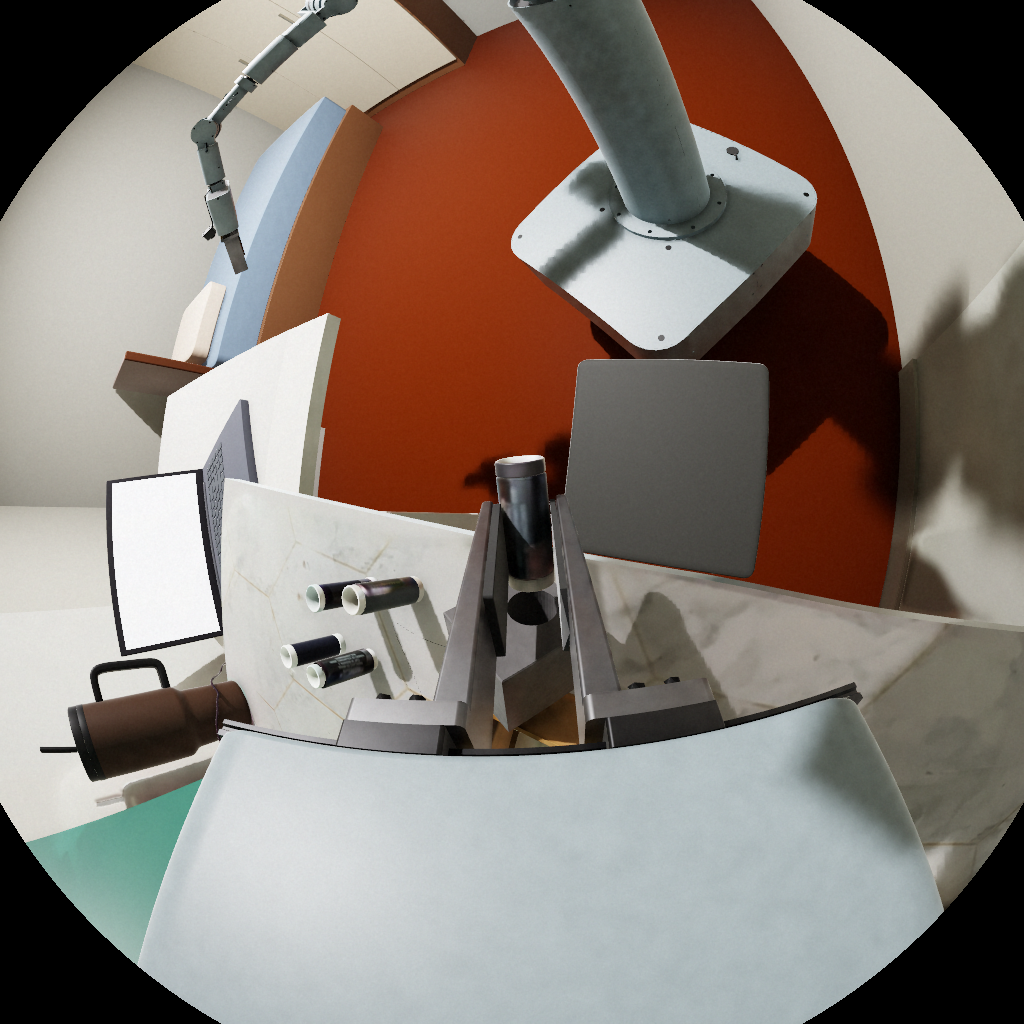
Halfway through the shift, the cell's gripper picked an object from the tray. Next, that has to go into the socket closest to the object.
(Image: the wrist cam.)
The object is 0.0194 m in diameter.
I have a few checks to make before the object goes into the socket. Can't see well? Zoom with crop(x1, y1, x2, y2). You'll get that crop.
crop(420, 360, 720, 660)
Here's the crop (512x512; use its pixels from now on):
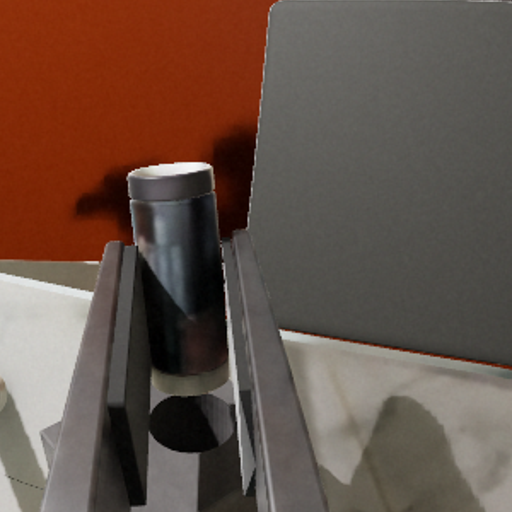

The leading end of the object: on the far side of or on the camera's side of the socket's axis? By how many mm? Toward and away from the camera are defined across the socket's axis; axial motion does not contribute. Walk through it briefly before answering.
Leading end at [191, 379], socket at [192, 421]
Gap along the axis ≈ 17.3 mm
Pushed straight in, it lands at [192, 428]
Its miss has a component of 7.1 px towards the camera
Scale that way ≈ 2.68 px/mm
Offset = 7.1 / 2.68 = 2.6 mm
Answer: camera's side, 2.6 mm

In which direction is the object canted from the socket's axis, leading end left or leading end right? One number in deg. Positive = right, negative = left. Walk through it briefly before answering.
Leading end at [191, 379]
50 mm back along its center line: [170, 176]
If it were straight, that would be at [184, 194]
The difference has a component of 13.1 px left
At about 4.65 px/mm, that's 13.1 / 4.65 = 2.8 mm
Its rear end leans asin(2.8 / 50) = 3° that way, so its leading end points right
Answer: 3

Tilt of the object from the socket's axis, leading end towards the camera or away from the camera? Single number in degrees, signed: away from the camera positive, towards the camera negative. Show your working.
If it were straight, the object would be seen about 48° from end-on
It's seen about 64° from end-on
Its rear end leans 64 - 48 = 16° away from the camera, so its leading end points towards the camera
Answer: -16

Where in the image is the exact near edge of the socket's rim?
[193, 453]

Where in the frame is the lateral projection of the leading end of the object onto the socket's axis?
[190, 372]
